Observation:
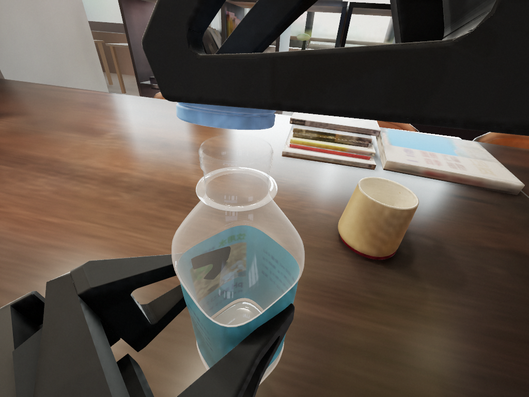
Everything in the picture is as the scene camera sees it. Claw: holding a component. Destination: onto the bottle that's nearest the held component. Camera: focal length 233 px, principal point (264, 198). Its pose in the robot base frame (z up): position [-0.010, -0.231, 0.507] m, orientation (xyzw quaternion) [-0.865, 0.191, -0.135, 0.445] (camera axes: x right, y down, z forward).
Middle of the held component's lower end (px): (227, 120)
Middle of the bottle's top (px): (237, 147)
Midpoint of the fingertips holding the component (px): (192, 77)
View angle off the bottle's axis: 67.4°
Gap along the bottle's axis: 10.4 mm
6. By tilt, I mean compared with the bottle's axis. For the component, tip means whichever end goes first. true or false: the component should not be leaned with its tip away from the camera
false
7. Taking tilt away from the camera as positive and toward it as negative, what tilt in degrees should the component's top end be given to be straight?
-8.4°
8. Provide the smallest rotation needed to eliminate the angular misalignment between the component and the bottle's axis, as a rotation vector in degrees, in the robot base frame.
[6, -7, 0]
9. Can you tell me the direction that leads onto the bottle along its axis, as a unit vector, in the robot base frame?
[0.00, 0.00, -1.00]
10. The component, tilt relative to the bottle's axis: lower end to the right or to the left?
Left
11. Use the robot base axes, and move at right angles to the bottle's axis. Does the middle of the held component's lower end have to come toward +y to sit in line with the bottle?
Yes
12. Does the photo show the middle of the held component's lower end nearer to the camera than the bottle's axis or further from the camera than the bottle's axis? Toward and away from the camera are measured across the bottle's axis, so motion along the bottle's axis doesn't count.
Nearer
